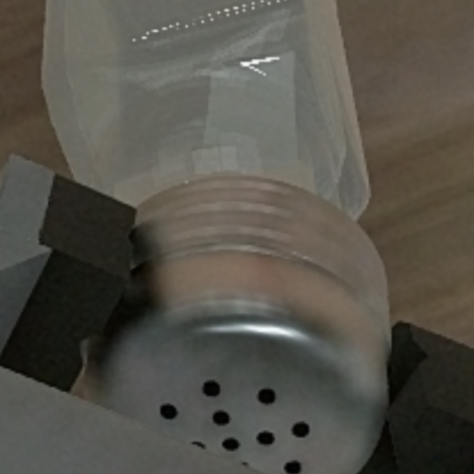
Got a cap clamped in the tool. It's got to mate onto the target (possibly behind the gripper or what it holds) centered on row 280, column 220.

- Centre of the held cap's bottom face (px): [240, 293]
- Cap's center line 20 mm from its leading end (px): [232, 425]
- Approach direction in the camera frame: [0.01, -0.52, 0.85]
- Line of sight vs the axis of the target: 40°
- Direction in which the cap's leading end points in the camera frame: [0.11, -0.52, 0.85]
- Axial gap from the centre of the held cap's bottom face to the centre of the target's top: 2.0 mm
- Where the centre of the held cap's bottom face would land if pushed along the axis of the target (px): [239, 281]
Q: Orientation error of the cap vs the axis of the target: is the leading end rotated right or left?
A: Right
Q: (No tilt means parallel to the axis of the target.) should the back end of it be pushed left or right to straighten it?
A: right
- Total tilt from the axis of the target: 6°
